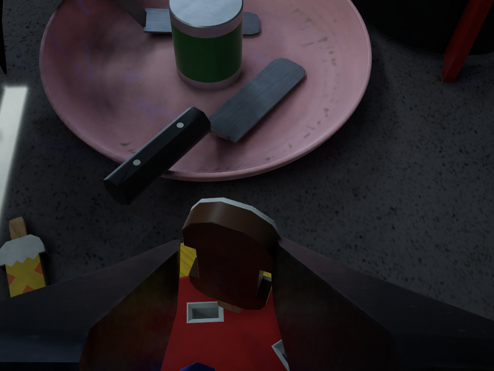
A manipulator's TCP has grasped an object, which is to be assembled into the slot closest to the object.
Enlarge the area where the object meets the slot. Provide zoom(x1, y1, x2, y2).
zoom(180, 231, 320, 371)
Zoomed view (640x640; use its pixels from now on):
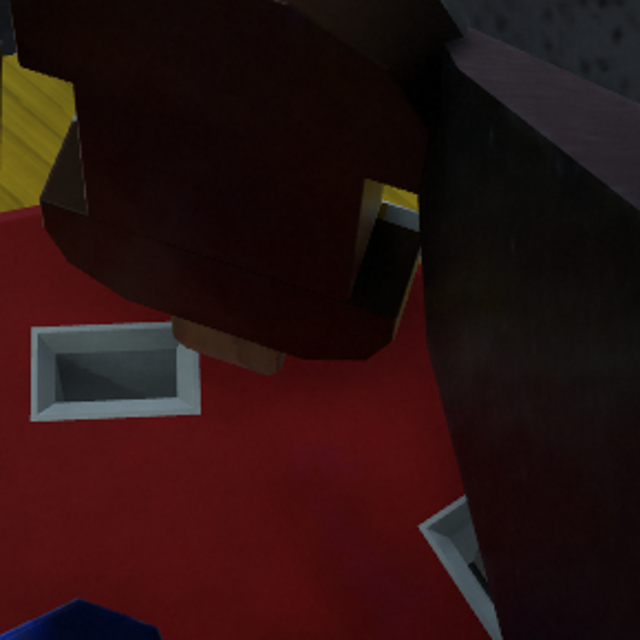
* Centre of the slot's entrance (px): [115, 370]
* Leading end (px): [230, 354]
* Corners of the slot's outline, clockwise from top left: [44, 339], [185, 333], [187, 402], [43, 408]
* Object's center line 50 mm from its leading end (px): [237, 81]
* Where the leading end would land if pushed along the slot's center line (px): [231, 391]
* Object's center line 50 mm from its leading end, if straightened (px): [230, 89]
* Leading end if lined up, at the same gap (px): [110, 333]

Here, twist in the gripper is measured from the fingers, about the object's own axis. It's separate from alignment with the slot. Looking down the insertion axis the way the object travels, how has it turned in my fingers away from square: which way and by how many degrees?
Clockwise, 19 degrees

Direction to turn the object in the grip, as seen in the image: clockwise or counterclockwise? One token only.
counterclockwise

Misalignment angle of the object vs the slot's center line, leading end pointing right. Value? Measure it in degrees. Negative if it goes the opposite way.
-1

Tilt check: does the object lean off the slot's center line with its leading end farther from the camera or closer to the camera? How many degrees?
Closer, 1°

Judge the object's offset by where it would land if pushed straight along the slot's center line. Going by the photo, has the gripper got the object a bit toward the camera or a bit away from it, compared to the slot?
A bit toward the camera, 2.6 mm.

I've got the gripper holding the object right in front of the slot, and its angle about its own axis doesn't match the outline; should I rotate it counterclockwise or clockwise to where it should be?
Rotate it 21° counterclockwise.

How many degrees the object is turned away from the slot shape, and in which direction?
21° clockwise
